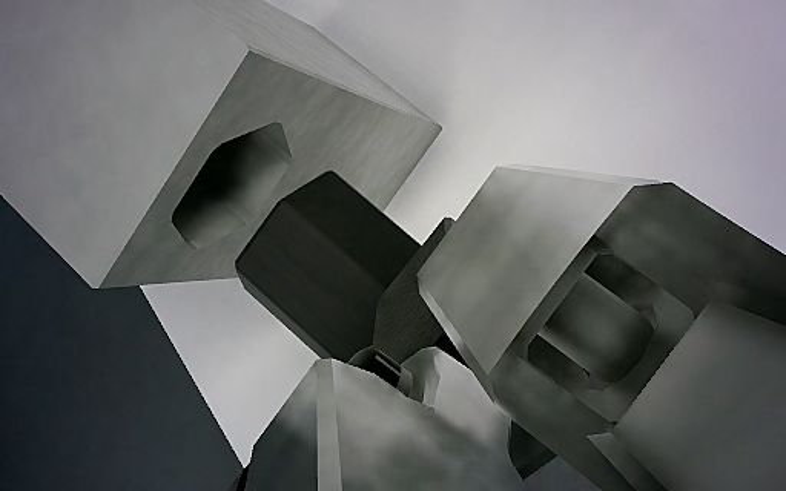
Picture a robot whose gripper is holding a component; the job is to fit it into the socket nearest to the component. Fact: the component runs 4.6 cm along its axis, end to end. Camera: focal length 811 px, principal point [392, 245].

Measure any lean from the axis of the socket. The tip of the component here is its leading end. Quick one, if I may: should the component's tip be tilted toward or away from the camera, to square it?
Away
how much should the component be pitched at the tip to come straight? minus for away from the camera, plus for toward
-7°
